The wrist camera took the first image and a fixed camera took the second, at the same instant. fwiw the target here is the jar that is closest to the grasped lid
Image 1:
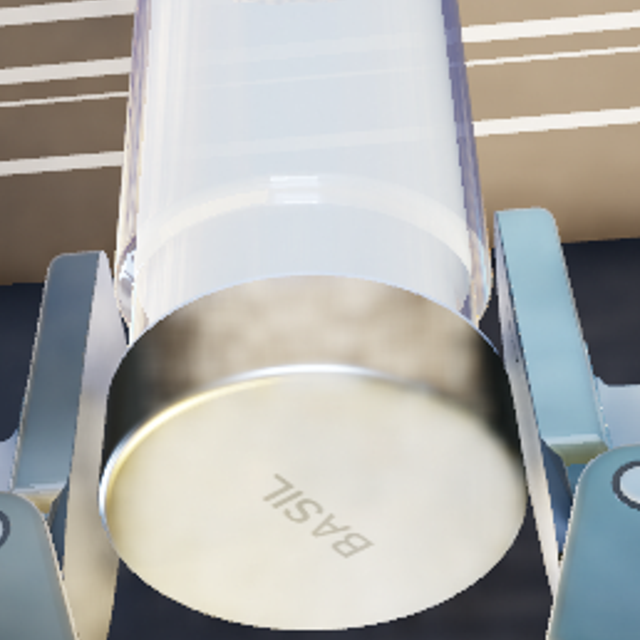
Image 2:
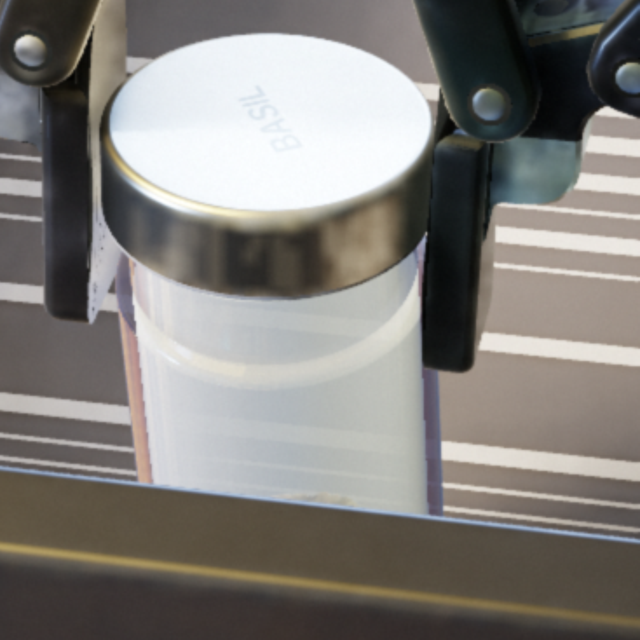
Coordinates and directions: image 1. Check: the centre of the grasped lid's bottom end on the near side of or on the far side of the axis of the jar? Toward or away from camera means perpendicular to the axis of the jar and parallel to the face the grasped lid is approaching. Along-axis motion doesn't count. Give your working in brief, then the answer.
Image 1: leading end at [308, 411], jar at [302, 306]
Image 2: leading end at [267, 204], jar at [273, 262]
Let g be the gap along the axis, d the offset away from image 1's camera, and s the offset to the right in image 1
s ≈ 0.4 mm
In image 1 it looks 11.5 mm out along the axis: 0.83 g + 0.56 d = 11.5
In image 2 it looks 7.8 mm out along the axis: 0.71 g - 0.66 d - 0.23 s = 7.8
Solving: g = 12.7 mm, d = 1.7 mm
Answer: Far side
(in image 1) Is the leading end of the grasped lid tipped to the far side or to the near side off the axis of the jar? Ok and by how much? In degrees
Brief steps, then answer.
If it were straight, the grasped lid would be seen about 60° from end-on
It's seen about 51° from end-on
Its rear end leans 60 - 51 = 9° to the near side, so its leading end points to the far side
Answer: Far side, 9°
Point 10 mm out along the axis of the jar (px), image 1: [304, 381]
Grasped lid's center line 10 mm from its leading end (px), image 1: [311, 485]
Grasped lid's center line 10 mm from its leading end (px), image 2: [267, 143]
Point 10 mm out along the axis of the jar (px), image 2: [269, 209]
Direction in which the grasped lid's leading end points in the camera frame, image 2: [0.03, 0.83, 0.56]
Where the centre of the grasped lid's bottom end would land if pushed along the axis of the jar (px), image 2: [272, 271]
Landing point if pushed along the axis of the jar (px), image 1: [306, 315]
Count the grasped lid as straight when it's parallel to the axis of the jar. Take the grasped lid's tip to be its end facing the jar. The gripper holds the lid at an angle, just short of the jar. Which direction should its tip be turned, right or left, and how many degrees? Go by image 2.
Right, 4 degrees
